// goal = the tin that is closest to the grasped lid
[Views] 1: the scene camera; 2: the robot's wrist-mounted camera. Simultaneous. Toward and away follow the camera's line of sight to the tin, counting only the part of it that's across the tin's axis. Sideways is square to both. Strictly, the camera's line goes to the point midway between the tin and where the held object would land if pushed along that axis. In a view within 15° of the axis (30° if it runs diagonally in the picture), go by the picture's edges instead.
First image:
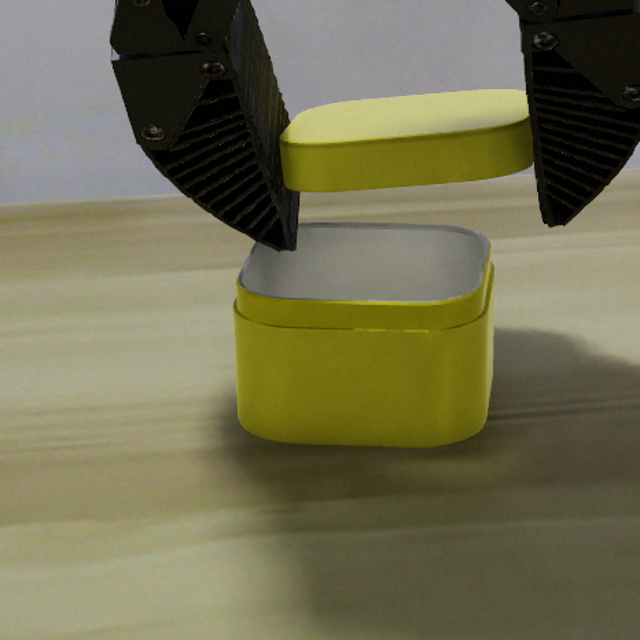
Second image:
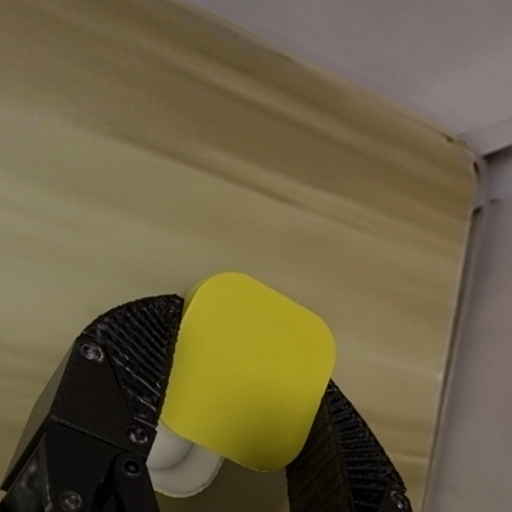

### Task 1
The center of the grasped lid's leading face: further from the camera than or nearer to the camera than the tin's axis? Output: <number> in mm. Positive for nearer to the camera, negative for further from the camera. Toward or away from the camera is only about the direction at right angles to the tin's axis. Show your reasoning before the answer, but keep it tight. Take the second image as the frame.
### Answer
The second image: leading end at (239, 369), tin at (173, 409)
The first image: leading end at (413, 162), tin at (366, 259)
Let g be the gap along the axis, d the offset away from the second image's camera, and s the offset downward in the second image
s ≈ -22.1 mm
In the second image it looks 10.5 mm out along the axis: 0.36 g + 0.92 d + 0.14 s = 10.5
In the first image it looks 21.9 mm out along the axis: 0.94 g - 0.04 d - 0.33 s = 21.9
Solving: g = 15.9 mm, d = 8.6 mm
=> -8.6
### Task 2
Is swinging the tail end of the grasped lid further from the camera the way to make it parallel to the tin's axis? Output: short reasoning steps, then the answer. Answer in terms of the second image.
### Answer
Leading end at (239, 369)
10 mm back along its center line: (250, 369)
If it were straight, that would be at (251, 373)
The difference has a component of 2.8 px nearer to the camera
At about 2.79 px/mm, that's 2.8 / 2.79 = 1.0 mm
Its tail end leans asin(1.0 / 10) = 6° that way, so its leading end points further from the camera
=> Yes
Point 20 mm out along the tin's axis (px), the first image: (365, 172)
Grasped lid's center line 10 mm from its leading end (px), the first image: (409, 118)
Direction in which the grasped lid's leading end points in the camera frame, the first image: [0.10, 0.96, 0.26]
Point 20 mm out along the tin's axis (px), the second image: (191, 423)
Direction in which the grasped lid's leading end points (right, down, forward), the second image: [-0.39, 0.17, 0.90]
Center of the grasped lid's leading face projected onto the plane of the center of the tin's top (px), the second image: (221, 363)
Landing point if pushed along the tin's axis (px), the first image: (414, 228)
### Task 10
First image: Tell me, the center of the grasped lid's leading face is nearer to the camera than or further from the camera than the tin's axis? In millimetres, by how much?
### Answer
Further, 21.1 mm
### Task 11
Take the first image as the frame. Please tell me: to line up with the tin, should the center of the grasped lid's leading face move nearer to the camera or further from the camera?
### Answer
Nearer
